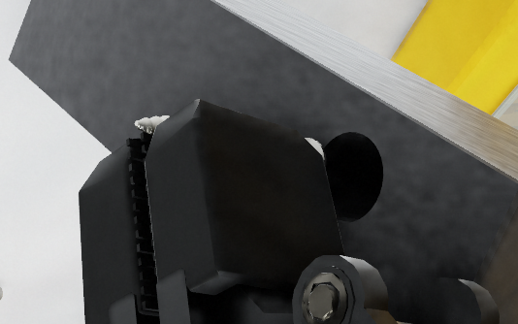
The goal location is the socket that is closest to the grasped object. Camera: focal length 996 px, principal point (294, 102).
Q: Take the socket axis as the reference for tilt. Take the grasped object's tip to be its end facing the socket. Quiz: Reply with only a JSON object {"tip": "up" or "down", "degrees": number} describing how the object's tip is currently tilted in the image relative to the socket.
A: {"tip": "down", "degrees": 3}

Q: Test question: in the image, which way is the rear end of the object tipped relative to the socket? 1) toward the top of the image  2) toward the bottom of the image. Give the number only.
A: 1

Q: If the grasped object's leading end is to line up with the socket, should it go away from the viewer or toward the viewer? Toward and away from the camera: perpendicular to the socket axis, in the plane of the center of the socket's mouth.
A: Toward

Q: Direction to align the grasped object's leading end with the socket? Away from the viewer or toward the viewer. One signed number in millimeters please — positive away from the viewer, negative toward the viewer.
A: -6.4

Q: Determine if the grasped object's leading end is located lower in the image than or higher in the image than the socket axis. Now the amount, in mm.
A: 0.4 mm higher

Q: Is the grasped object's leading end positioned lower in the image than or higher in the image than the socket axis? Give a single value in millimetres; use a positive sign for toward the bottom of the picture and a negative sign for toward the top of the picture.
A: -0.4

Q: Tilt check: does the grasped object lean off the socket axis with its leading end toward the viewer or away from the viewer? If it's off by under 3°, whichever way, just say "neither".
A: neither

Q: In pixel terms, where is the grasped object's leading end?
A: (305, 166)

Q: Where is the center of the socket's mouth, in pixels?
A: (347, 177)

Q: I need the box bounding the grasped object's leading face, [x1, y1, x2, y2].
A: [284, 138, 327, 194]

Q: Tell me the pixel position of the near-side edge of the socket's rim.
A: (382, 183)

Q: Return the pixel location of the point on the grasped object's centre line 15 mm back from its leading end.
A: (212, 142)

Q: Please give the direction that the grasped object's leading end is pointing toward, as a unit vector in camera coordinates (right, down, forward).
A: [0.67, 0.21, 0.71]

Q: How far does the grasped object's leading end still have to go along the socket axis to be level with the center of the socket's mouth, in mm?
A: 0.3 mm

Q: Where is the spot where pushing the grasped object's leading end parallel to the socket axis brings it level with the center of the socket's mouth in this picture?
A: (307, 166)
